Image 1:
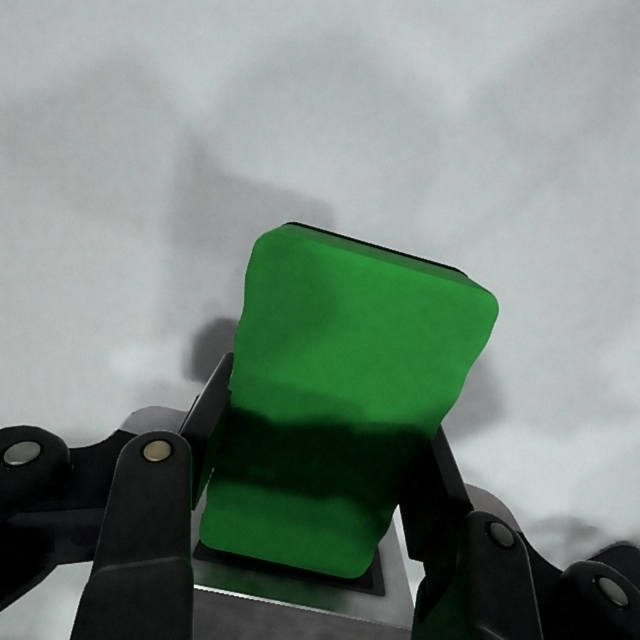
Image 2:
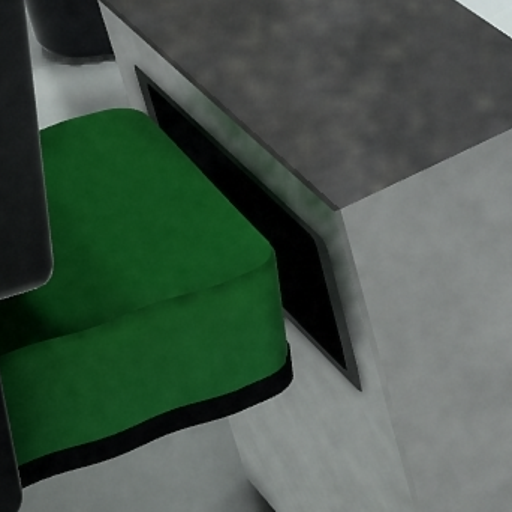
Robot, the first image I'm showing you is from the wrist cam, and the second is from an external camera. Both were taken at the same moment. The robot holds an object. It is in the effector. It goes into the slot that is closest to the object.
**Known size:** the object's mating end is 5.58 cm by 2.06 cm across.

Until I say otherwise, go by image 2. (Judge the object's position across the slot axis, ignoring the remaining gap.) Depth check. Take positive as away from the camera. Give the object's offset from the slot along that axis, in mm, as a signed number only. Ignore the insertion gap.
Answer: -5.2

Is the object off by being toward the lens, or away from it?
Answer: Toward the lens, 5.2 mm.

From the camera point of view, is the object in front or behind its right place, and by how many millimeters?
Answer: In front, 5.2 mm

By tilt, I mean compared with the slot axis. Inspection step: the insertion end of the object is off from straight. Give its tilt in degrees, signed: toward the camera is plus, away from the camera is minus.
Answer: -2°

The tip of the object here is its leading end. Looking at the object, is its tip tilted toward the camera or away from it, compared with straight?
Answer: away

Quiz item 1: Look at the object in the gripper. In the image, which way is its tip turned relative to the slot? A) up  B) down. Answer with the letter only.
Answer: B

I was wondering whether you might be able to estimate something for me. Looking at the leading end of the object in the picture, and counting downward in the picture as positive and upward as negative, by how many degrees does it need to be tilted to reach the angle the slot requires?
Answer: -6°

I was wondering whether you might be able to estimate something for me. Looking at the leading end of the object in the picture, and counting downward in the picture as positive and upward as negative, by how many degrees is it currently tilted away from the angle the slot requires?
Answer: +6°
